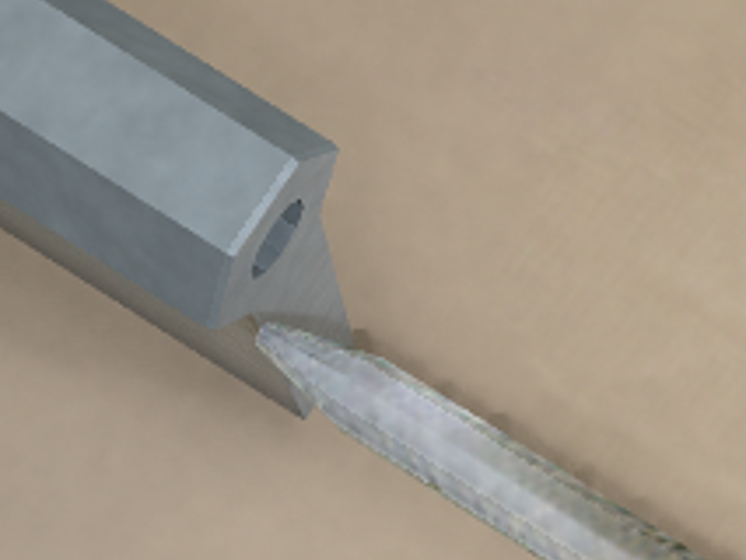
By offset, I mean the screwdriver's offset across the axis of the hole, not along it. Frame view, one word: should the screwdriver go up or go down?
up
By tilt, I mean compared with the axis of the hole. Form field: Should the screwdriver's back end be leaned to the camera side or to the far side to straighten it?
The back end should be leaned 19.1° to the far side.
